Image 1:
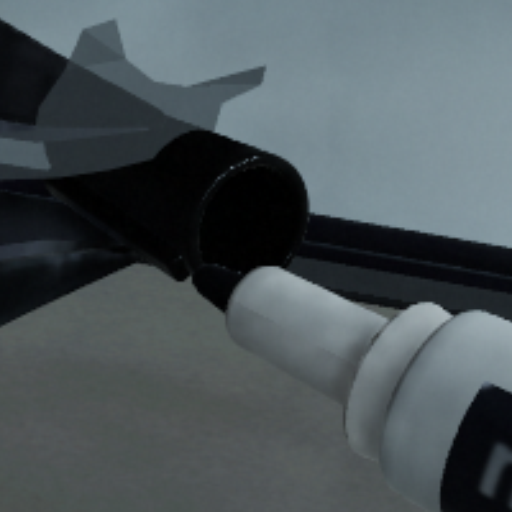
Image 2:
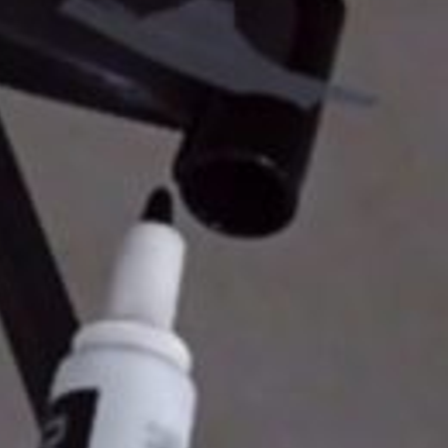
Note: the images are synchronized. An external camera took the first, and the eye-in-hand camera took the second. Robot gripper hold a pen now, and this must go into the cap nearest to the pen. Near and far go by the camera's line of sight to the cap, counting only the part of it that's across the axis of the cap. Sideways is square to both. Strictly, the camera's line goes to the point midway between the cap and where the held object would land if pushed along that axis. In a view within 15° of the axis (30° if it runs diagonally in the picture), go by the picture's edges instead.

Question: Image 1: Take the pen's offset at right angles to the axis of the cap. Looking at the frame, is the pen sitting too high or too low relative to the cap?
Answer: Too low
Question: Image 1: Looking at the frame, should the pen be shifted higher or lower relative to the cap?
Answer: Higher
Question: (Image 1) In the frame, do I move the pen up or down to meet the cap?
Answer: up
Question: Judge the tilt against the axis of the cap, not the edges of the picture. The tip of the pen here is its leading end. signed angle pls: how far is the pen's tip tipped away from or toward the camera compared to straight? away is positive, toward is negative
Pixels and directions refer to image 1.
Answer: -8.5°
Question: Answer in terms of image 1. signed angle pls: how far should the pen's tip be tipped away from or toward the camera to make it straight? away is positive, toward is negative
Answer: +8.5°
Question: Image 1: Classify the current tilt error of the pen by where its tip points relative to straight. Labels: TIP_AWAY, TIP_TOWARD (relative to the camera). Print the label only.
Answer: TIP_TOWARD
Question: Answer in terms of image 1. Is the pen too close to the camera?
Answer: Yes.
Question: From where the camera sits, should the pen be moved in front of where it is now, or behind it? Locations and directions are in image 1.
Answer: behind
